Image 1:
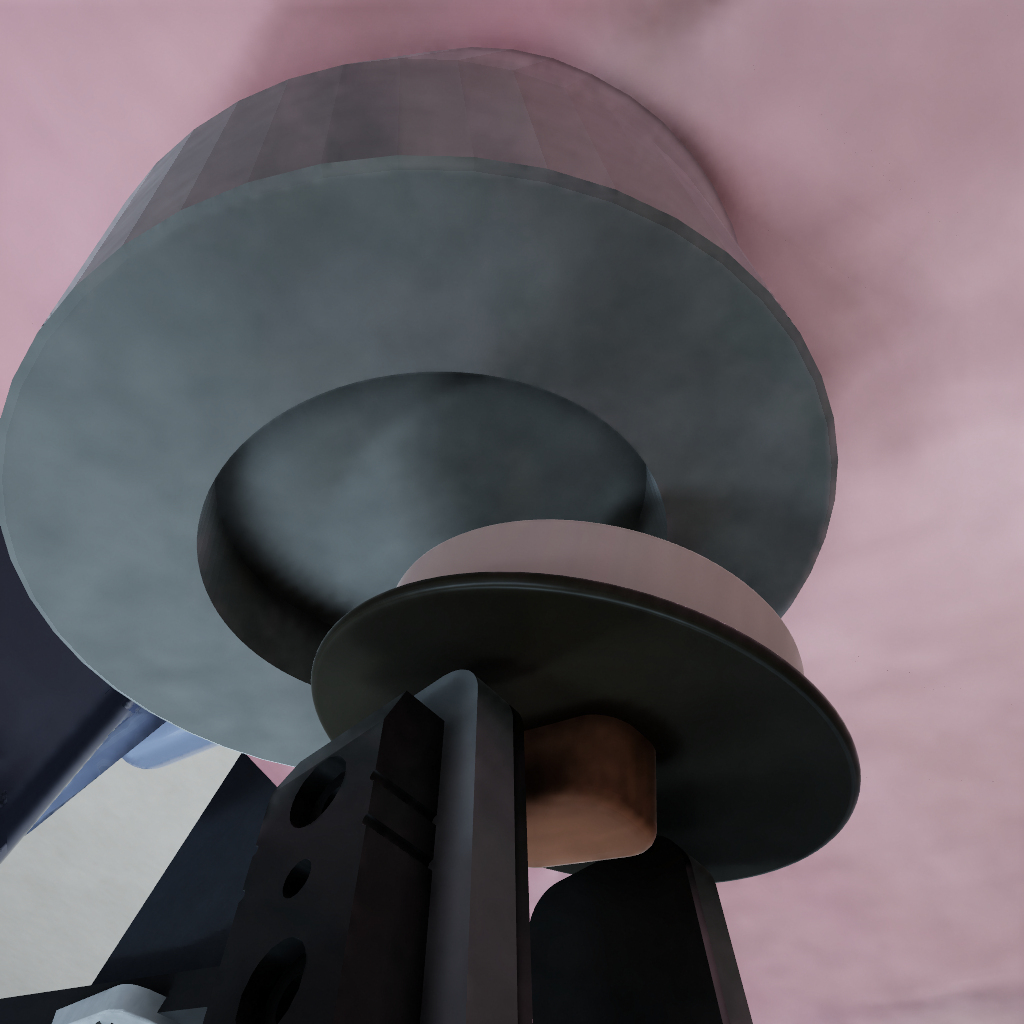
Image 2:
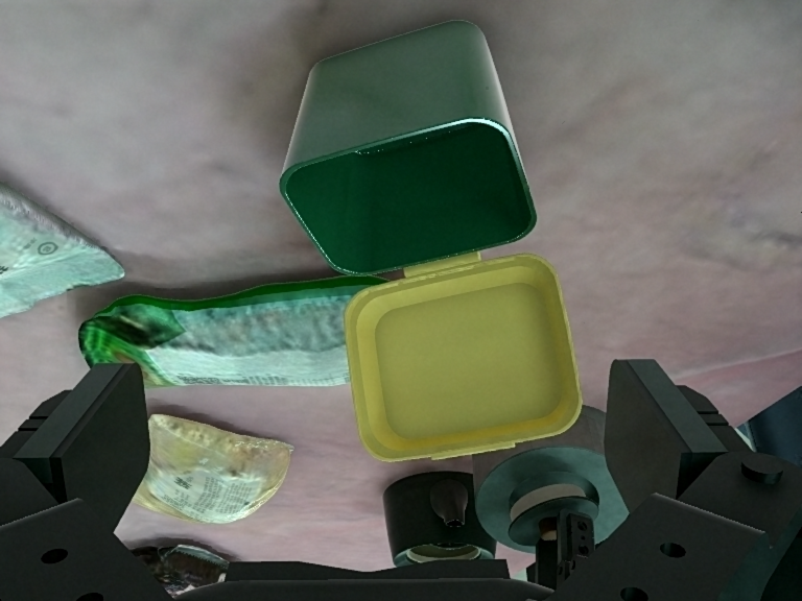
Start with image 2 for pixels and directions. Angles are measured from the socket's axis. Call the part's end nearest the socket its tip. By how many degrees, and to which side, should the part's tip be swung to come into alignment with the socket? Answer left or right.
10 degrees, right
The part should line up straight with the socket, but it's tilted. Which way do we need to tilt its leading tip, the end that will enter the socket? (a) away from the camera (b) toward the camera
a
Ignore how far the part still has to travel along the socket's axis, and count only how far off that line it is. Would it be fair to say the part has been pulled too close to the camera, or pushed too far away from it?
pulled
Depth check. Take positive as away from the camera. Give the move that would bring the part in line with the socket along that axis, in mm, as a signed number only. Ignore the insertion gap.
+17
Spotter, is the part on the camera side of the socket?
Yes
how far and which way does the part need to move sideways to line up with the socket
4 mm right
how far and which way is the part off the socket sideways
4 mm left
